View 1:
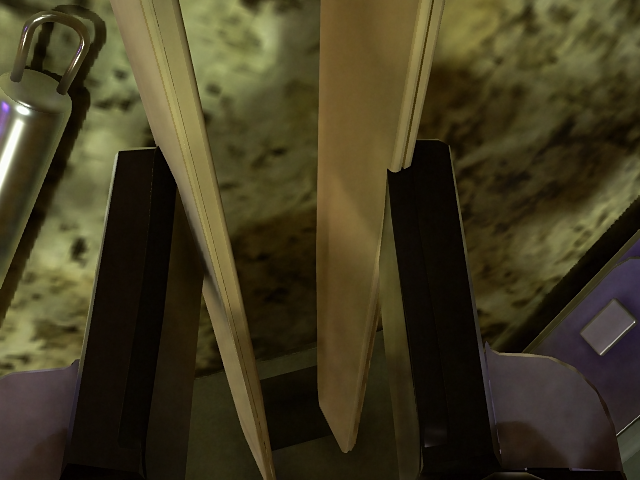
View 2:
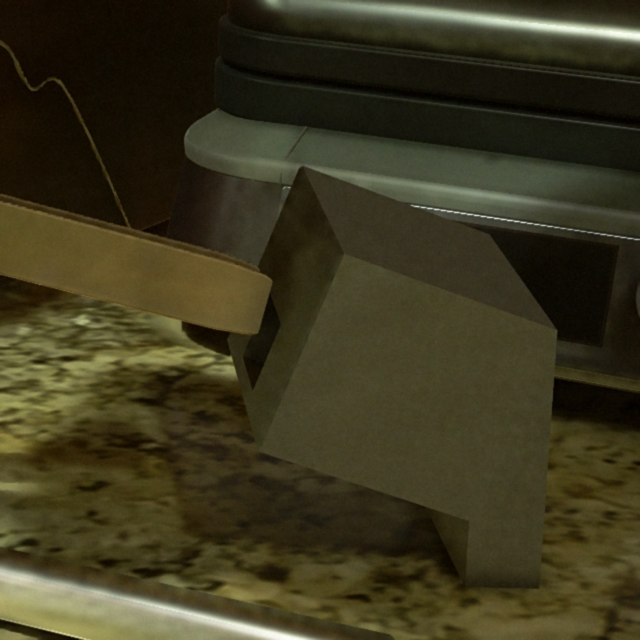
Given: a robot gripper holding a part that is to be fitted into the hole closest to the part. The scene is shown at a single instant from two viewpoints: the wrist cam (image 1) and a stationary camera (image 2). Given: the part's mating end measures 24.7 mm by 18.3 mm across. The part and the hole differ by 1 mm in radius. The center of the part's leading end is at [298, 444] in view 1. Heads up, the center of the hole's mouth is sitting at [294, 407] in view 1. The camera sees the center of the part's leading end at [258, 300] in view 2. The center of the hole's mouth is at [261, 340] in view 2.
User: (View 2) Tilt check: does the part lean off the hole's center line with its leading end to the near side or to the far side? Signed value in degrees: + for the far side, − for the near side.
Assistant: -2
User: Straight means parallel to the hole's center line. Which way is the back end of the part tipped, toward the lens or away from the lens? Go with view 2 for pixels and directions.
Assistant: Away from the lens
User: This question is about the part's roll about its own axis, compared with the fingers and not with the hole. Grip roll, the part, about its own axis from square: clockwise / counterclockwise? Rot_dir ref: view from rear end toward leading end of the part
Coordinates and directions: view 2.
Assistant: Counterclockwise
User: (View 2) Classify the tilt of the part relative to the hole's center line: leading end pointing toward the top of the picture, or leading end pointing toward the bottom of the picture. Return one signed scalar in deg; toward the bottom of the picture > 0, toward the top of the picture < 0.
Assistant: -4
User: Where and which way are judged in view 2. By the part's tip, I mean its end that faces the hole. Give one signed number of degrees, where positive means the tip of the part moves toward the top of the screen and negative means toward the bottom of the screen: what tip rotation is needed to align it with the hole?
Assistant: -4
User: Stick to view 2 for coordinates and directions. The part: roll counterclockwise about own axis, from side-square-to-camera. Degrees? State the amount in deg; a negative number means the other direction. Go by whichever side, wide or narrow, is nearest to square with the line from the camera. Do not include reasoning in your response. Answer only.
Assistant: -6
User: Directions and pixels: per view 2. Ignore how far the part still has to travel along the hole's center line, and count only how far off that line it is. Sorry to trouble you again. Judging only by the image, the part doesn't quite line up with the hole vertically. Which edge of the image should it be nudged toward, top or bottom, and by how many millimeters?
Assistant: Bottom, 10.0 mm
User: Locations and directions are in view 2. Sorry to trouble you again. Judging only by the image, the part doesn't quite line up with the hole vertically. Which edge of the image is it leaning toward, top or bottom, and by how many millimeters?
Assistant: Top, 10.0 mm
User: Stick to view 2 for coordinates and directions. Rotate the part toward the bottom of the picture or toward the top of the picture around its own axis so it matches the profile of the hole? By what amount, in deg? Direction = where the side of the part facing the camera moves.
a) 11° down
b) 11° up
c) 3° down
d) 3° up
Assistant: a
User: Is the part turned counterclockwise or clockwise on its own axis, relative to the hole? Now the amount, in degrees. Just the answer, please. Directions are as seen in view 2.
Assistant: 11° counterclockwise
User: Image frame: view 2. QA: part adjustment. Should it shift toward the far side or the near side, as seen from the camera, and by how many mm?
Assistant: Far side, 4.7 mm
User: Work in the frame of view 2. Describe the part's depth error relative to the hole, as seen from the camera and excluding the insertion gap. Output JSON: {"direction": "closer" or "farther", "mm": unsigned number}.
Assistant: {"direction": "closer", "mm": 4.7}
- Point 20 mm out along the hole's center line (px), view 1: [293, 391]
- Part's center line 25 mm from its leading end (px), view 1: [296, 419]
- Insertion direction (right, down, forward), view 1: [-0.02, 0.40, 0.92]
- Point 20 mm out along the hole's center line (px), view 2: [193, 317]
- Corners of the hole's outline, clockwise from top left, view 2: [269, 292], [281, 324], [252, 391], [242, 356]
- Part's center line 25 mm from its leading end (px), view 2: [169, 277]
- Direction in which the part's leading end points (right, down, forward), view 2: [0.95, 0.25, 0.21]
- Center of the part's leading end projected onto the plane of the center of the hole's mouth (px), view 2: [277, 307]
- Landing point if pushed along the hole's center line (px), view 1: [298, 447]
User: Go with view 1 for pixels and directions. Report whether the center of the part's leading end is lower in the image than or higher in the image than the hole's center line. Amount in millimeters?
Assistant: 11.0 mm lower
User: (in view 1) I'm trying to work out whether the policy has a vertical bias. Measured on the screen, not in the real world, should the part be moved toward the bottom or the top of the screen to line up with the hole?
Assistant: Top
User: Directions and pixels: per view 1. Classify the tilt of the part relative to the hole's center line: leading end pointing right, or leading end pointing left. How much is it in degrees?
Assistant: 0°
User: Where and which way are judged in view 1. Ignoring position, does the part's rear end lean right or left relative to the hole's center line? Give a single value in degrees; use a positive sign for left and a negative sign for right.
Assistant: 0
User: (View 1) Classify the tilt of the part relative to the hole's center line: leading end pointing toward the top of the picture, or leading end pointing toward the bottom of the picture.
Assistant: Down
